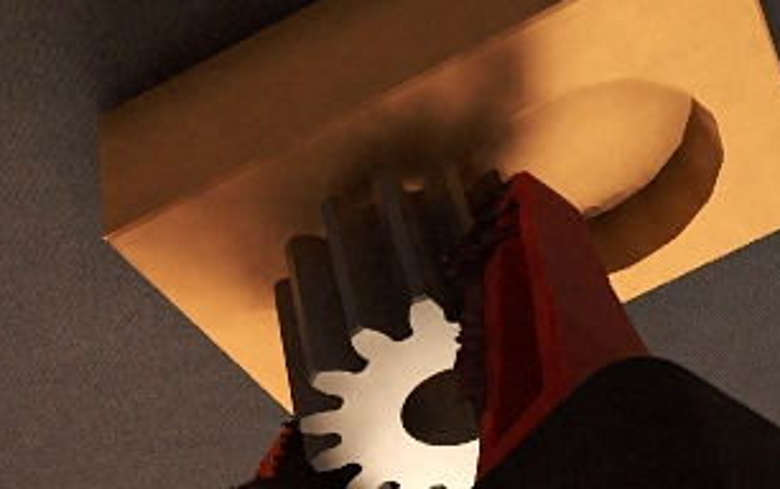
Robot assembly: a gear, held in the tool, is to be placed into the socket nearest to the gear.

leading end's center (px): (418, 273)
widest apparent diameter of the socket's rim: 285 px
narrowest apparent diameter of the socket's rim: 188 px
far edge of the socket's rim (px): (612, 274)
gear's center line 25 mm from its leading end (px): (458, 403)
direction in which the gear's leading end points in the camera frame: [-0.21, -0.59, 0.78]
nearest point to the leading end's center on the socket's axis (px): (607, 231)
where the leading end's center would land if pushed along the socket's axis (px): (405, 229)
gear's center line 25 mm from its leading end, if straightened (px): (459, 413)
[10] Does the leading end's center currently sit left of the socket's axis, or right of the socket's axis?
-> left
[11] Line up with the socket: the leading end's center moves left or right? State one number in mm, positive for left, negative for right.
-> -28.2
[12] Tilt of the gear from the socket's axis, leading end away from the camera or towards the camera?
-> away
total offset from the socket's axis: 28.8 mm
